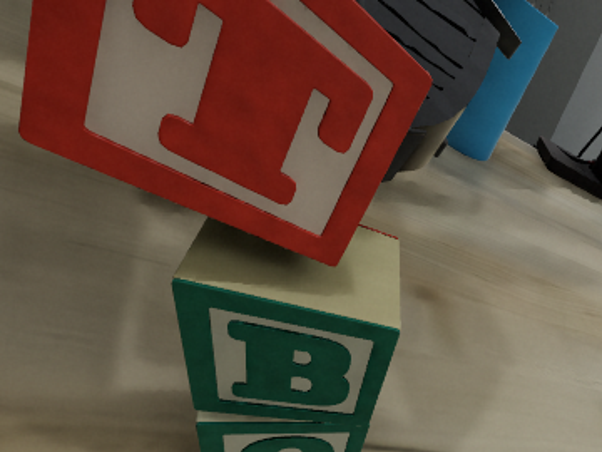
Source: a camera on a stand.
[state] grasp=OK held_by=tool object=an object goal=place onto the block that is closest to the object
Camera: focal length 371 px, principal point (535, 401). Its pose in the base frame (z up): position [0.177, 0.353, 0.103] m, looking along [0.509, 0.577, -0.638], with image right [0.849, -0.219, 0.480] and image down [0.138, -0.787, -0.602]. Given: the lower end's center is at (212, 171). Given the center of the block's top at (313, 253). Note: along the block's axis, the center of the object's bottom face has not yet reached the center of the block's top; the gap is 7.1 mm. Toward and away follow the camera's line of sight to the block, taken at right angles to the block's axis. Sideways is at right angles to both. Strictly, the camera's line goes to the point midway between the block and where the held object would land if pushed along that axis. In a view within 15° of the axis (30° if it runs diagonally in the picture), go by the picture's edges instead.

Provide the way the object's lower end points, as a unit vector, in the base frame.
[-0.25, -0.18, -0.95]
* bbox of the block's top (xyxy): [167, 177, 402, 332]
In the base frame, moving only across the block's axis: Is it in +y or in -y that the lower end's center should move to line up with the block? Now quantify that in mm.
2 mm -y
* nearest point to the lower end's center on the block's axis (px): (317, 215)
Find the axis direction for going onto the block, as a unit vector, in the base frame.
[0.00, 0.00, -1.00]
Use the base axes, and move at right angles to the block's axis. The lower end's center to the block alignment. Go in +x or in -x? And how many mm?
14 mm +x
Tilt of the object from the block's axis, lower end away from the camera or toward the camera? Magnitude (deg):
9° toward
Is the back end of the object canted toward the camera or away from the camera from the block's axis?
away
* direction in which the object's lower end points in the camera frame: [-0.63, 0.68, 0.37]
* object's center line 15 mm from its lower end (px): (246, 66)
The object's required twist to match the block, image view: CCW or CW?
CW
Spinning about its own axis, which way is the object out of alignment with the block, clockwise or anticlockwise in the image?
It's out anticlockwise.
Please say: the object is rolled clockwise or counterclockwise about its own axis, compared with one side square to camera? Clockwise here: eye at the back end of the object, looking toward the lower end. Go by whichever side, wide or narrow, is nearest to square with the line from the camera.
counterclockwise
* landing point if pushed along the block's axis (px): (215, 217)
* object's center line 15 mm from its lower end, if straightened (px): (202, 46)
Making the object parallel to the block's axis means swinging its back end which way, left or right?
left
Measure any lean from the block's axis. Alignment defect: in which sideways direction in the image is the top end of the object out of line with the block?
Right
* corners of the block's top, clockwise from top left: (228, 177), (400, 237), (402, 332), (167, 279)
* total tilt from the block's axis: 18°
